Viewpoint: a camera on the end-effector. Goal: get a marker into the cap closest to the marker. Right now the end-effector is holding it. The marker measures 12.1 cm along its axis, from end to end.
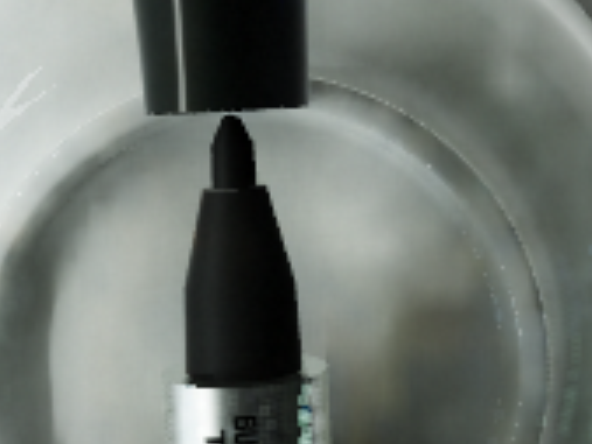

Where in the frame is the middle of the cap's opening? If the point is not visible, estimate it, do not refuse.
[227, 111]
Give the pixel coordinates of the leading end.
[230, 113]
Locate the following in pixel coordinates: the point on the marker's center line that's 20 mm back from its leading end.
[241, 328]
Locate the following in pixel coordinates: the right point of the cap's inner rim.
[298, 107]
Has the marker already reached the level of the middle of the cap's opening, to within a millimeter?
yes
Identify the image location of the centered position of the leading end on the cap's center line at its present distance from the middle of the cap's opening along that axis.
[227, 114]
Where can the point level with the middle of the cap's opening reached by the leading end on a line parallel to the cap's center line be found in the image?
[230, 110]
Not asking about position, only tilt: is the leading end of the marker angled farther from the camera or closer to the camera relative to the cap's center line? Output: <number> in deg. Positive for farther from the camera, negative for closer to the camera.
-3
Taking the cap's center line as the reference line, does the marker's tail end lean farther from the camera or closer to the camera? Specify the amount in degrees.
3° farther
